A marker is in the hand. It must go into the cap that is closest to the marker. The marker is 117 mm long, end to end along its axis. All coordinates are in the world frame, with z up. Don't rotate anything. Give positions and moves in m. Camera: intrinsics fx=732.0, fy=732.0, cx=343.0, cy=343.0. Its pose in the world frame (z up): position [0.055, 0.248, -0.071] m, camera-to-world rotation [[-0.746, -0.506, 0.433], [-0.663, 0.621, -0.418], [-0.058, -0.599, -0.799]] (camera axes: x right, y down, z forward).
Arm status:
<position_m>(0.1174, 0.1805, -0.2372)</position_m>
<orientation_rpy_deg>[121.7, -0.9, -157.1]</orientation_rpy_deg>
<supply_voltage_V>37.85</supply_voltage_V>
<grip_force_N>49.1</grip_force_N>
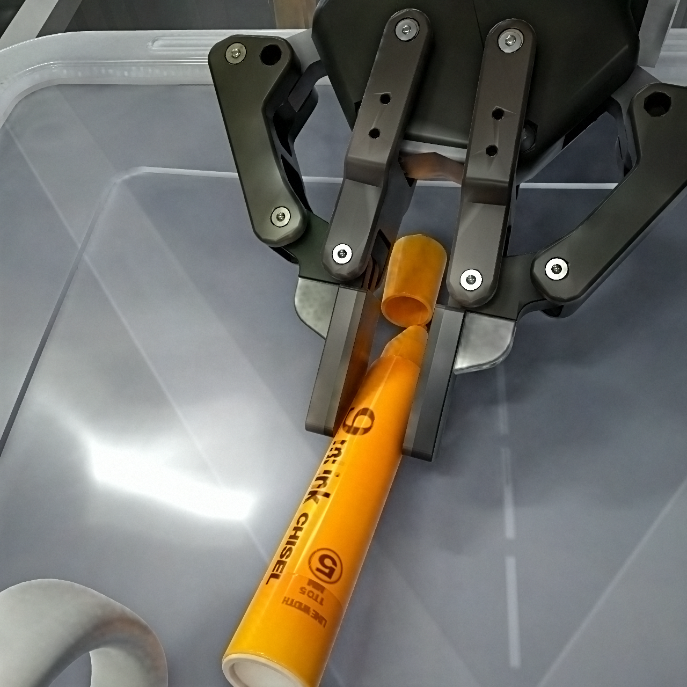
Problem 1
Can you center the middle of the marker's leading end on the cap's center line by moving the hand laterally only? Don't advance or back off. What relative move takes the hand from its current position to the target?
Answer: (0.0042, 0.0023, 0.0007)
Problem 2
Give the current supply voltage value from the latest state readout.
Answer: 37.85 V
